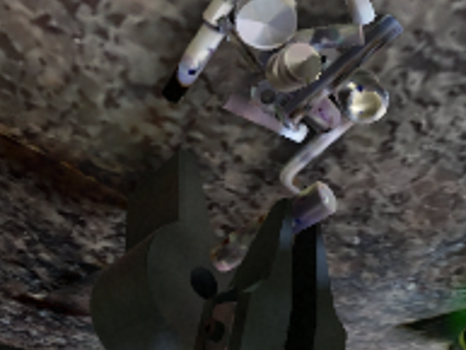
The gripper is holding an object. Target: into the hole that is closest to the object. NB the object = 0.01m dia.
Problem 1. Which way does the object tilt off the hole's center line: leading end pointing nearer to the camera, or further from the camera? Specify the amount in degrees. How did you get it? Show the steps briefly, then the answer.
Leading end at (218, 258)
30 mm back along its center line: (287, 218)
If it were straight, that would be at (286, 218)
The difference has a component of 0.9 px further from the camera
At about 1.67 px/mm, that's 0.9 / 1.67 = 0.5 mm
Its rear end leans asin(0.5 / 30) = 1° that way, so its leading end points nearer to the camera
So: 1 degree nearer

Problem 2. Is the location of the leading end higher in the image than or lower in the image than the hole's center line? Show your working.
Leading end at (218, 258), hole at (204, 282)
Gap along the axis ≈ 8.0 mm
Pushed straight in, it lands at (202, 267)
Its miss has a component of 14.0 px toward the top of the picture
Scale that way ≈ 2.94 px/mm
Offset = 14.0 / 2.94 = 4.8 mm
So: Higher
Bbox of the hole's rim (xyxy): [189, 266, 217, 299]
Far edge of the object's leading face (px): (226, 253)
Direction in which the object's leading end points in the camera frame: [-0.72, 0.43, 0.55]
